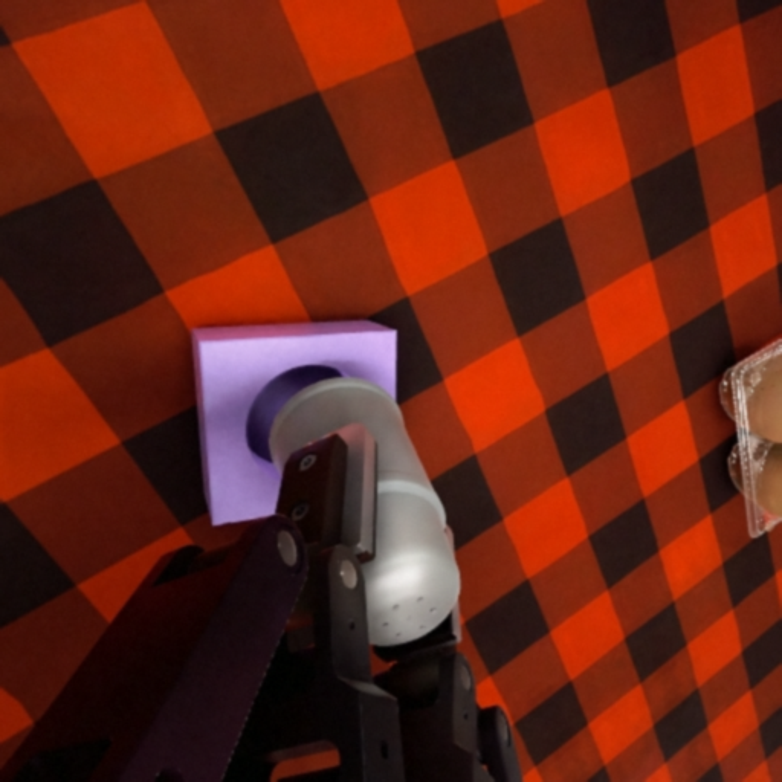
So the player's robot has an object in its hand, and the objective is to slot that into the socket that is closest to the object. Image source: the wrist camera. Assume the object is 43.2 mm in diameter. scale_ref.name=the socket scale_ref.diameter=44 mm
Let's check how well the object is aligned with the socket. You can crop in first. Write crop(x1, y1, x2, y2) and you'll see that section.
crop(210, 260, 600, 650)
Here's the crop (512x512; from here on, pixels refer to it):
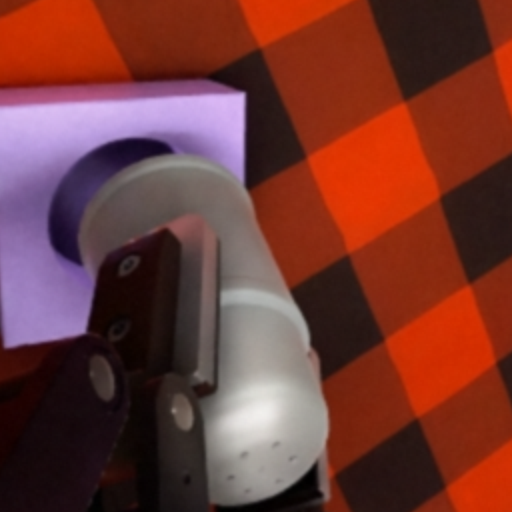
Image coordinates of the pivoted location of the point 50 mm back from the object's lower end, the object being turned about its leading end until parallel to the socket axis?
(248, 309)
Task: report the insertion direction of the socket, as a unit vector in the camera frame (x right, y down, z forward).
[-0.39, -0.23, 0.89]
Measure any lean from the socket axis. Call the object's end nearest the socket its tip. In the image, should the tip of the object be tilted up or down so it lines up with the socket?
down
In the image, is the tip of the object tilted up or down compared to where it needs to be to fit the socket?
up
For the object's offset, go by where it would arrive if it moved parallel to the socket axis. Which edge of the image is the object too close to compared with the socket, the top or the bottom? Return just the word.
top
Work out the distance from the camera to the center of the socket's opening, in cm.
20.3 cm
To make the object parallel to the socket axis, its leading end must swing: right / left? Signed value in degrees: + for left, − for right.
4.9
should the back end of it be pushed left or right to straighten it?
right
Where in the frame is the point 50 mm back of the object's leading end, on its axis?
(223, 373)
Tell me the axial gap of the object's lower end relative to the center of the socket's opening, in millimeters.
16.5 mm
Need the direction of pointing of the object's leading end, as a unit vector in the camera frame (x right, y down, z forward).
[-0.29, -0.49, 0.82]
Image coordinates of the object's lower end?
(167, 229)
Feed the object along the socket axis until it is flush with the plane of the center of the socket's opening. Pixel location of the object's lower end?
(148, 210)
